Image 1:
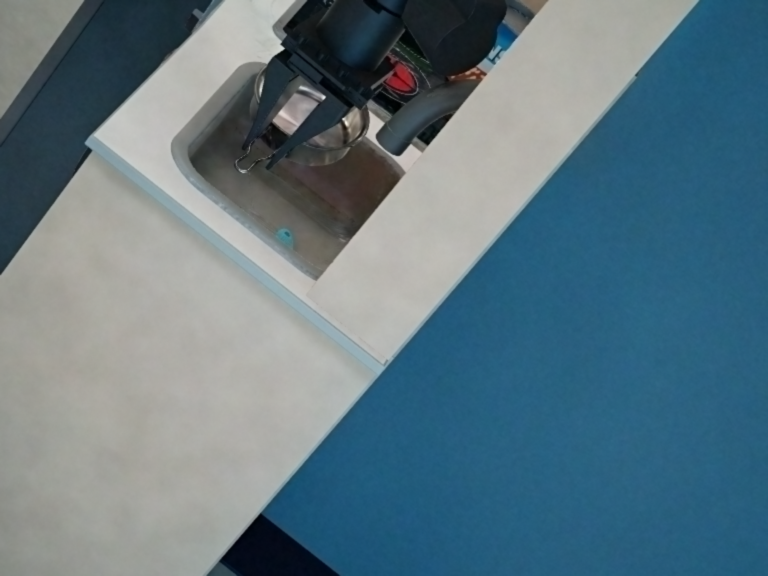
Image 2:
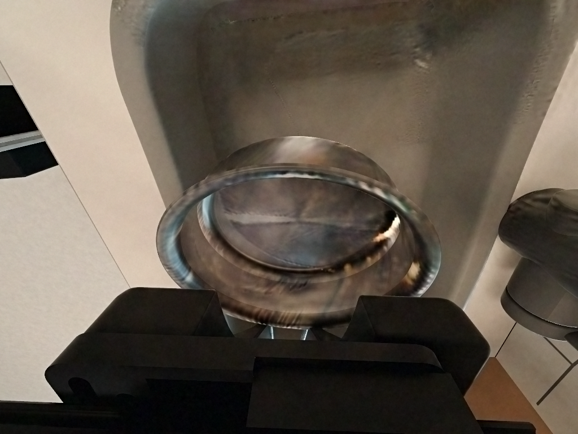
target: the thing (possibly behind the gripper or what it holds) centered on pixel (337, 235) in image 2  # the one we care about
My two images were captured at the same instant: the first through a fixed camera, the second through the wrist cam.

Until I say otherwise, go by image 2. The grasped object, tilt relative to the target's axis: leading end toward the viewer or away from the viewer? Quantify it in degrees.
14° toward
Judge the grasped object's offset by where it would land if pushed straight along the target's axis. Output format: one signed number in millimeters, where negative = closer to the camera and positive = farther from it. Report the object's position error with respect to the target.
-25
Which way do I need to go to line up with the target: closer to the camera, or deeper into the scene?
Deeper into the scene.
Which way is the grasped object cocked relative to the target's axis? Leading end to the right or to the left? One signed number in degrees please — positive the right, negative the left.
+9
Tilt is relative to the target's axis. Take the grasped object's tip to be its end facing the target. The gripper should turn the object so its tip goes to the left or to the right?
So the tip goes to the left.
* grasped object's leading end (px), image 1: (298, 128)
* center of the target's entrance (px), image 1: (301, 169)
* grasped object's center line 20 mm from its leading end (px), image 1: (307, 111)
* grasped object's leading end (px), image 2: (296, 220)
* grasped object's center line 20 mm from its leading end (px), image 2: (293, 256)
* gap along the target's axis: 16 mm
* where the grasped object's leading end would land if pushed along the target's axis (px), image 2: (295, 204)
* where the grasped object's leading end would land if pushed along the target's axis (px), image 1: (287, 142)
